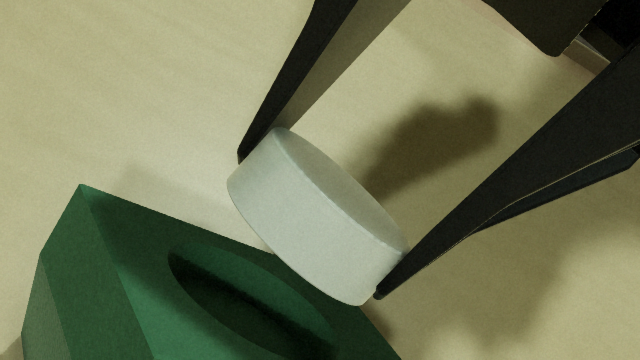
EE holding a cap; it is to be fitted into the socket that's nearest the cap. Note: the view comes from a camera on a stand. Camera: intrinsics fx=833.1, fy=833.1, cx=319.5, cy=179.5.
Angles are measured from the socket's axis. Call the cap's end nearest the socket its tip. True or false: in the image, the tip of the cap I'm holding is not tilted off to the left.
False
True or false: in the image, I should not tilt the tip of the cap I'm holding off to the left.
True
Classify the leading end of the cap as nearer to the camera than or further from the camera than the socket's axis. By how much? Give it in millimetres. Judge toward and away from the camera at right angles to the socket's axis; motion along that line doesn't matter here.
further, 9 mm
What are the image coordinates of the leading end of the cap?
(296, 239)
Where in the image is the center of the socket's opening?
(255, 299)
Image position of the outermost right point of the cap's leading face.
(364, 300)
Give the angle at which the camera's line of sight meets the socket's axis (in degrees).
70 degrees
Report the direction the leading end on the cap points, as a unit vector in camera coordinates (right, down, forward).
[-0.66, 0.73, 0.18]
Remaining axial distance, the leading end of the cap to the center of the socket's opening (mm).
15 mm
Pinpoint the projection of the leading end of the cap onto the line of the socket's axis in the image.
(289, 246)
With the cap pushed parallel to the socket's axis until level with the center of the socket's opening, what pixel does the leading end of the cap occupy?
(264, 290)
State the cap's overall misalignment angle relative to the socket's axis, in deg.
10 degrees
